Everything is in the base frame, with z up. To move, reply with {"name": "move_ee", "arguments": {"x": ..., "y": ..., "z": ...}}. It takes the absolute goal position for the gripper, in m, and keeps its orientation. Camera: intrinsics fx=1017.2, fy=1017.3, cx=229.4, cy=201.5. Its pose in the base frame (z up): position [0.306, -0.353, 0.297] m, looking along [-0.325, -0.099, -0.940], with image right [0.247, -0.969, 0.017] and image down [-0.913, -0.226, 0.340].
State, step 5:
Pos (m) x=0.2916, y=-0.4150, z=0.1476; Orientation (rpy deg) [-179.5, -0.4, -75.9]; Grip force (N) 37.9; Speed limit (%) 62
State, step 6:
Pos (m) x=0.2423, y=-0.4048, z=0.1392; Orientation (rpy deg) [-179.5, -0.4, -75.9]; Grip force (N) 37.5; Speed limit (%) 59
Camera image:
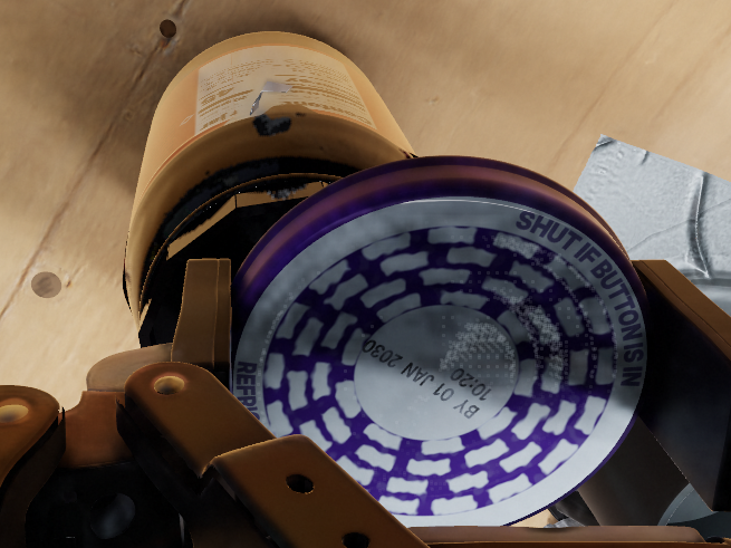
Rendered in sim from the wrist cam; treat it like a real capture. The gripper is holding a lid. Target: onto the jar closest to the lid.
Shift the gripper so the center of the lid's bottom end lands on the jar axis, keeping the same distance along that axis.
{"name": "move_ee", "arguments": {"x": 0.2259, "y": -0.3908, "z": 0.1392}}
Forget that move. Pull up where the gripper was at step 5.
x=0.2916, y=-0.4150, z=0.1476
